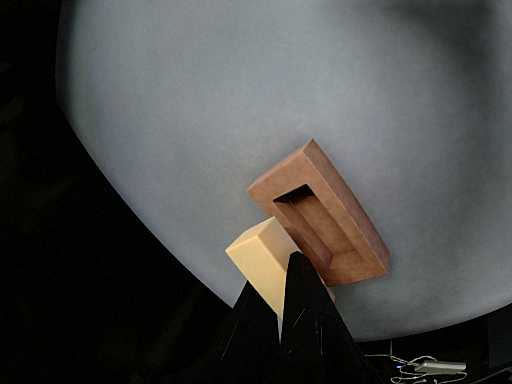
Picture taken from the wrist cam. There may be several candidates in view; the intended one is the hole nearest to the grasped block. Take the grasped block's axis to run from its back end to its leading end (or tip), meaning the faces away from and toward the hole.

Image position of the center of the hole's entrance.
x=321, y=232

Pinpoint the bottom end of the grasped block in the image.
x=291, y=265

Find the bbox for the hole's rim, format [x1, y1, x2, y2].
[272, 185, 365, 268]

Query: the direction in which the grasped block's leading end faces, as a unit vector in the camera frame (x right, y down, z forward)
[0.43, -0.31, 0.85]

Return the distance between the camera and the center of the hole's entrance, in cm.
13.2 cm

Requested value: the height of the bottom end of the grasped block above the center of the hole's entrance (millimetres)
22.4 mm

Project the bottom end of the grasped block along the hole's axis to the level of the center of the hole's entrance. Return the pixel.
x=304, y=238

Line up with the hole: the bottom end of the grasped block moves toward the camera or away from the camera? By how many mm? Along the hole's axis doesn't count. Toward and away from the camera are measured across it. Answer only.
Toward, 9.8 mm

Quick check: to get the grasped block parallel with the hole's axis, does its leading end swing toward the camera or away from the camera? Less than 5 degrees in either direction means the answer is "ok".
Toward

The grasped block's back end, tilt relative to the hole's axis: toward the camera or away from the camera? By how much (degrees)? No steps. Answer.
Toward, 14 degrees

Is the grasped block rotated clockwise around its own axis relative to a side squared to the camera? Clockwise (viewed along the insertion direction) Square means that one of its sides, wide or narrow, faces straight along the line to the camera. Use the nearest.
Yes
